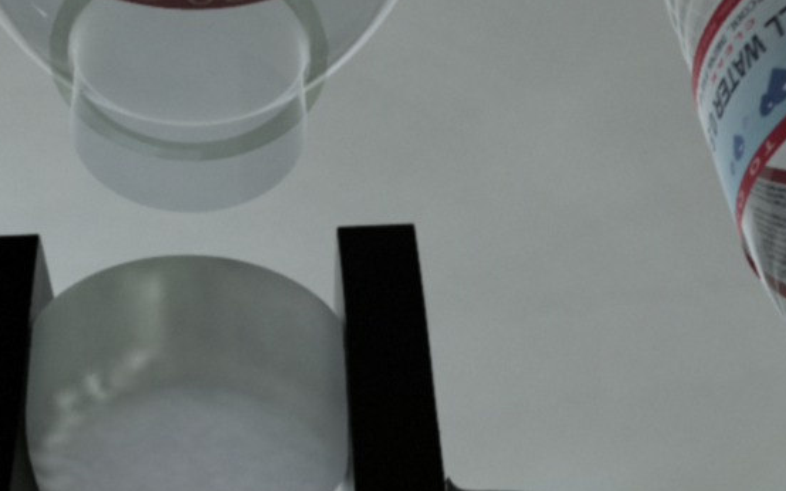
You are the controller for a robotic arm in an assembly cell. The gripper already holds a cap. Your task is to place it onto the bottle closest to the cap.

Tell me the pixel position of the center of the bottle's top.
(189, 131)
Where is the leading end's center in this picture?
(189, 359)
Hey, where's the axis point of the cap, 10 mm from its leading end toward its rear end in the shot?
(188, 454)
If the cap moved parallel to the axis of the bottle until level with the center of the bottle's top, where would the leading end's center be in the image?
(191, 178)
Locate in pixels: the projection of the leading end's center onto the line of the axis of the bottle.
(186, 315)
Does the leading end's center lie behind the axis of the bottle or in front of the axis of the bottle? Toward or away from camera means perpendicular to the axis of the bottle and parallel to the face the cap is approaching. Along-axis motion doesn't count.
behind
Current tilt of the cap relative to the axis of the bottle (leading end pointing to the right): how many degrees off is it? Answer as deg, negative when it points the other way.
0
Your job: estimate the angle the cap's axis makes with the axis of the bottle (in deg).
1
